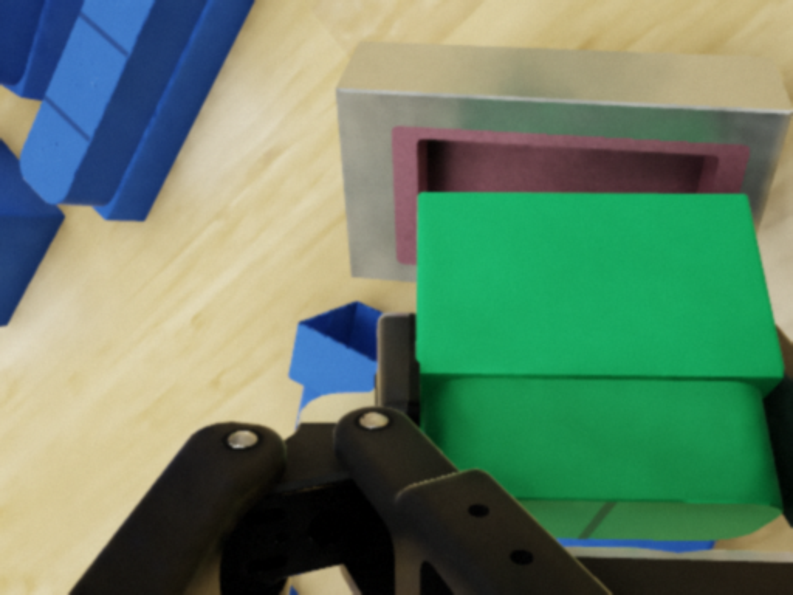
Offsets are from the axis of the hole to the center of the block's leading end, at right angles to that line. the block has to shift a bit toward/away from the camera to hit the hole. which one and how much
away, 4.2 mm
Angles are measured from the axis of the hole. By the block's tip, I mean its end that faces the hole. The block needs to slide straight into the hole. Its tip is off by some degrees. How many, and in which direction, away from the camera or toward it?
23 degrees, toward the camera.
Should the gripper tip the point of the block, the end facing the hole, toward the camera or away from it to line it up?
Away from it
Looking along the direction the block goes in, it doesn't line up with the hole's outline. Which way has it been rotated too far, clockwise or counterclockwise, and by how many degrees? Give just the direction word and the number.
clockwise 3
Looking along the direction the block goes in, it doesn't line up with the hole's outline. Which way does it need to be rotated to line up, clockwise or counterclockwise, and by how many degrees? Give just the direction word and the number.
counterclockwise 3
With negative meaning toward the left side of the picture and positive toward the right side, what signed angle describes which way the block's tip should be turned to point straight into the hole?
+6°
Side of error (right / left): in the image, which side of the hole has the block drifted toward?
Right
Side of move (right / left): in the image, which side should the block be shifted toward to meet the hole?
Left
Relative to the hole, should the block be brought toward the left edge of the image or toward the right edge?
It should be brought toward the left edge.
